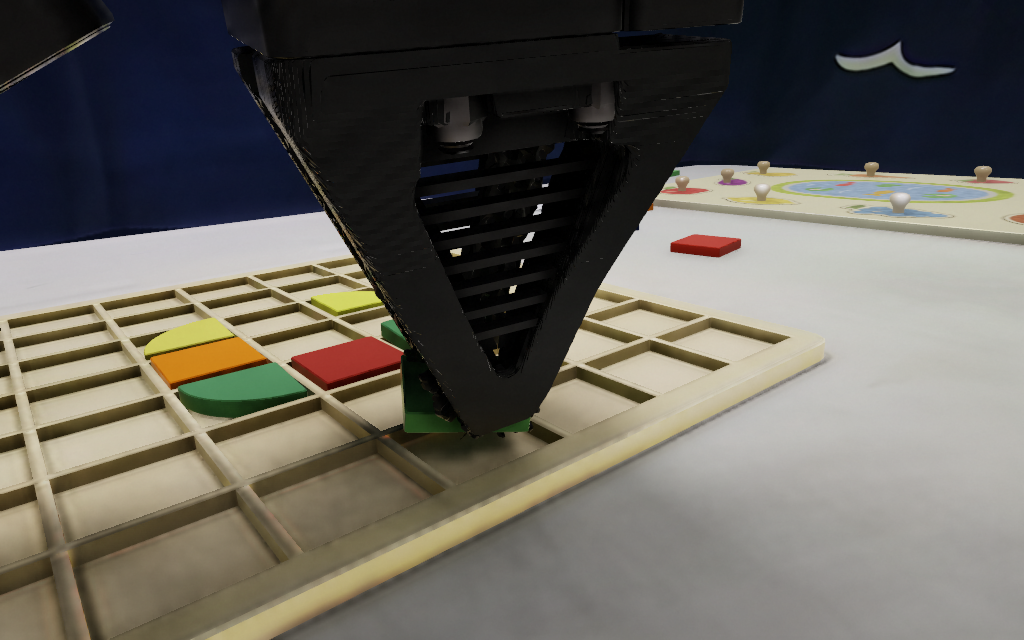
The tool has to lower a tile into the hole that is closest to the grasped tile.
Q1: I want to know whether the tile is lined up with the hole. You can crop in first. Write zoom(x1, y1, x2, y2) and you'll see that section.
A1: zoom(260, 260, 640, 640)
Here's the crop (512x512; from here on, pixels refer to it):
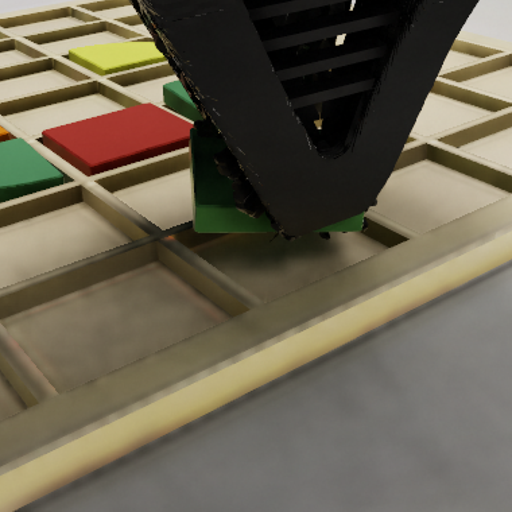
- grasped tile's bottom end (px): (270, 189)

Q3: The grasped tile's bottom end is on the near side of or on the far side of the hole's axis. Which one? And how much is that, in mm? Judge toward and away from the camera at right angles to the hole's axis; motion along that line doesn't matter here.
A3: 6.8 mm to the far side
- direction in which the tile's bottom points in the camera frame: [-0.11, 0.91, 0.39]
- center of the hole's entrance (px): (288, 237)

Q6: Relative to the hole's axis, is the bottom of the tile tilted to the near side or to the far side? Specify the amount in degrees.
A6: 6 degrees to the far side

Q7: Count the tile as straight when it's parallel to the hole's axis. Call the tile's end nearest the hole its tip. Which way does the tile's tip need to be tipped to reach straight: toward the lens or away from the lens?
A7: Toward the lens, by 6°.
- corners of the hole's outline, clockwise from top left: (169, 235), (306, 185), (411, 239), (264, 305)
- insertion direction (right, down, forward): [0.04, 0.95, 0.31]

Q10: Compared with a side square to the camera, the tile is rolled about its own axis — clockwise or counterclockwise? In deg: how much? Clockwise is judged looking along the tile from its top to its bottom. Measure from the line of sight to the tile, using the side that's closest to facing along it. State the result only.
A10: 9 degrees counterclockwise
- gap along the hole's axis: 5.6 mm

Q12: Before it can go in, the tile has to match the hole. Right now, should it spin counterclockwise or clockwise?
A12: counterclockwise

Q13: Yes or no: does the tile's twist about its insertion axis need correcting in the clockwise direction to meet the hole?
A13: No
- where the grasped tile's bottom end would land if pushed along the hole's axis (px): (272, 219)
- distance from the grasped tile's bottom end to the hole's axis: 7.2 mm
